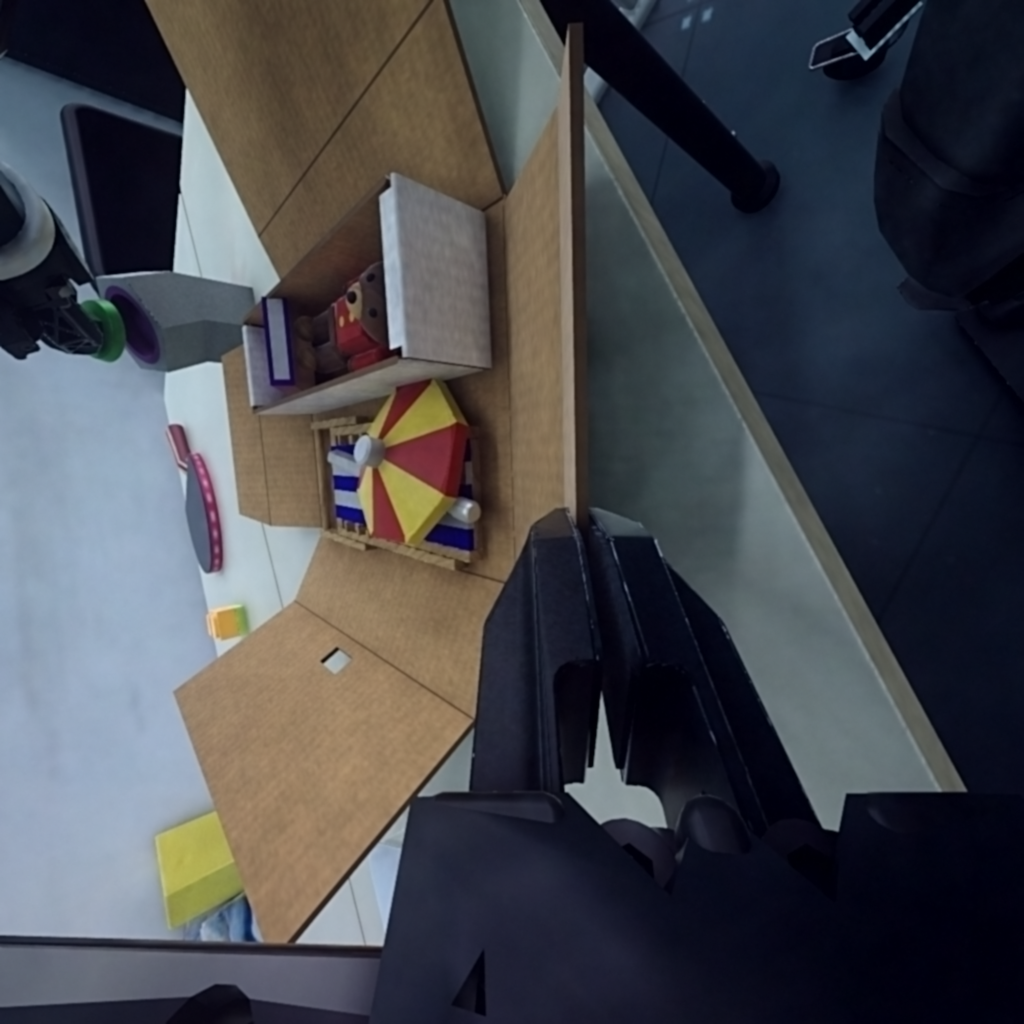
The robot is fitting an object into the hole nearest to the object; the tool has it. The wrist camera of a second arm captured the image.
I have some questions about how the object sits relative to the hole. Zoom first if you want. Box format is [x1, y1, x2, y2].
[30, 260, 160, 390]
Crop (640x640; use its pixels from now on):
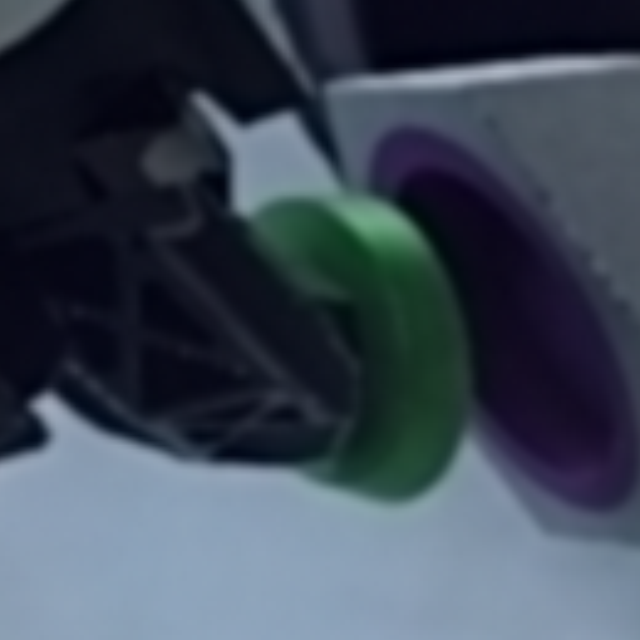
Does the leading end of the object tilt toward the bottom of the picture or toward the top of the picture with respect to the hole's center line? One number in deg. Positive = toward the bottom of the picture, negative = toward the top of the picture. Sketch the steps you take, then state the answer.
Leading end at (371, 352)
10 mm back along its center line: (288, 340)
If it were straight, that would be at (291, 367)
The difference has a component of 28.8 px toward the top of the picture
At about 8.78 px/mm, that's 28.8 / 8.78 = 3.3 mm
Its rear end leans asin(3.3 / 10) = 19° that way, so its leading end points toward the bottom of the picture
Answer: 19
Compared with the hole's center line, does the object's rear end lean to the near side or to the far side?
Near side
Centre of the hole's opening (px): (505, 327)
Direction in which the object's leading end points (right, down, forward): [0.31, -0.20, 0.93]
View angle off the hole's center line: 66°
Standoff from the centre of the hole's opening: 16.7 mm
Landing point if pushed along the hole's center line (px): (496, 328)
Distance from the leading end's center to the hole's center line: 2.5 mm
